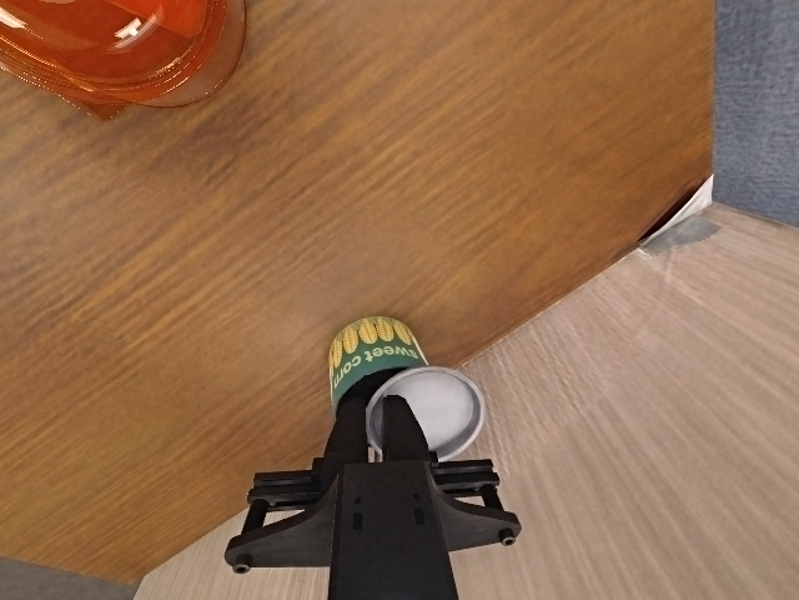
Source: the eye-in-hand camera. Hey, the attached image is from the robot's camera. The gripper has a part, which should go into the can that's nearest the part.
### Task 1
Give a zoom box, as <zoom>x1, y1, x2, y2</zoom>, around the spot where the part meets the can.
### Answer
<zoom>240, 240, 520, 520</zoom>
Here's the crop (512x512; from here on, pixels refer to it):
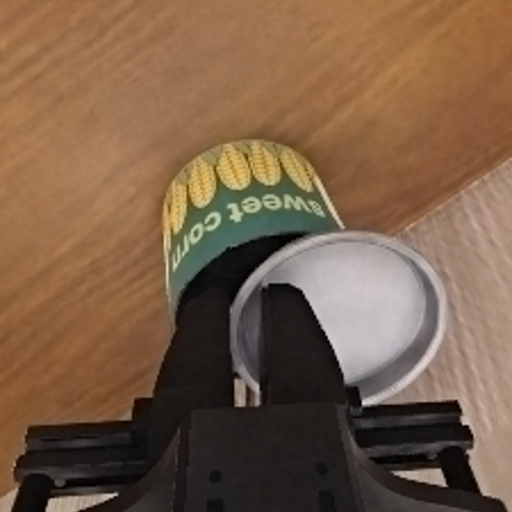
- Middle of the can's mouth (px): (273, 309)
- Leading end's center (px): (334, 310)
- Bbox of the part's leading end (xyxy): [239, 227, 426, 384]
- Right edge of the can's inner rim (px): (362, 274)
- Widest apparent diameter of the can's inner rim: 194 px
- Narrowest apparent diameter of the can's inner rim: 134 px
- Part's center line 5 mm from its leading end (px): (337, 321)
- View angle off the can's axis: 48°
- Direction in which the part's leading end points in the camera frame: [-0.12, -0.35, 0.93]
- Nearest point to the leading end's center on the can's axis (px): (279, 331)
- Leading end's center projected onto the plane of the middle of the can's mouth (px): (325, 289)
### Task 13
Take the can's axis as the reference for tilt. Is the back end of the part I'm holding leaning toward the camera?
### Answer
Yes.
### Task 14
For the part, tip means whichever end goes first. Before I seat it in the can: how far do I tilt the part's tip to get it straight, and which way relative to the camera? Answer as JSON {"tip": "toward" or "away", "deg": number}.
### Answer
{"tip": "toward", "deg": 9}
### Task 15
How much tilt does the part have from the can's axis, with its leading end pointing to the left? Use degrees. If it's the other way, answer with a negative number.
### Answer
-5
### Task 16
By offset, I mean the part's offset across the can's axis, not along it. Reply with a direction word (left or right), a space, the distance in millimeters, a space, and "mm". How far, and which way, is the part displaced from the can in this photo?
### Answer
right 18.2 mm
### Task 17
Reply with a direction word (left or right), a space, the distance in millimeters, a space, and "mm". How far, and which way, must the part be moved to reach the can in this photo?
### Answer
left 18.2 mm
